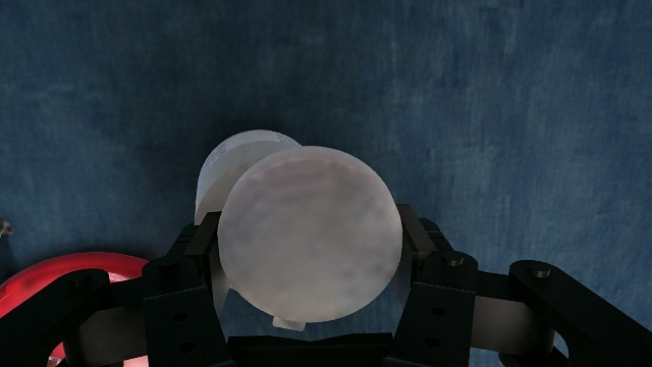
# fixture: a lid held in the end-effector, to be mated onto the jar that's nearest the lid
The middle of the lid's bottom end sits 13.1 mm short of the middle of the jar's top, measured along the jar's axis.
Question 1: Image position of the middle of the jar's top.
[271, 230]

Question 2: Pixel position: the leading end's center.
[310, 229]

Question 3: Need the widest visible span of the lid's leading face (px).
174

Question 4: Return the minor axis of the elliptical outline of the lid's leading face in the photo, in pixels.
157

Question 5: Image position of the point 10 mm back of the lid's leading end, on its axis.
[310, 245]

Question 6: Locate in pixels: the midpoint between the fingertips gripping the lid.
[311, 236]

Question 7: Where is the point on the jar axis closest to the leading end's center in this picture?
[276, 247]

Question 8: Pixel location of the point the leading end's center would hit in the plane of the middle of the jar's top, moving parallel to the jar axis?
[303, 213]

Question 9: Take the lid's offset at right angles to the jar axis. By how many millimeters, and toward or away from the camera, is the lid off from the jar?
1.6 mm toward the camera.

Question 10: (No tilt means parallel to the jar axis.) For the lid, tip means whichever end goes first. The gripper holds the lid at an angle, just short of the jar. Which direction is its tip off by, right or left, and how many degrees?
Right, 11 degrees

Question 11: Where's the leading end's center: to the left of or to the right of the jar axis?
Right
